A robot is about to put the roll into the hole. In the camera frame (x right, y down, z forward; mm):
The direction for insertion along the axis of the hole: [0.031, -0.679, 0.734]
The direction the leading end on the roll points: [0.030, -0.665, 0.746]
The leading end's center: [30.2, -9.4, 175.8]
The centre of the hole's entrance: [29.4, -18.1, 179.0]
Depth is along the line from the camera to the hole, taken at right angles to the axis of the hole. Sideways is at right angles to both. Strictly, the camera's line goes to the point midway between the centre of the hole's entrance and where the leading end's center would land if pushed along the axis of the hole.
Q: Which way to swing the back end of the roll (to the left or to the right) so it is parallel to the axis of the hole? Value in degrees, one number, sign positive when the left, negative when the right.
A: 0
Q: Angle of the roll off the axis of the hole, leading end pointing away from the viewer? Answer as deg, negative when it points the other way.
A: 1
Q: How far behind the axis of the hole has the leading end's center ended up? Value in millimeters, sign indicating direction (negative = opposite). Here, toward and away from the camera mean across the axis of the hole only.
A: 4.4
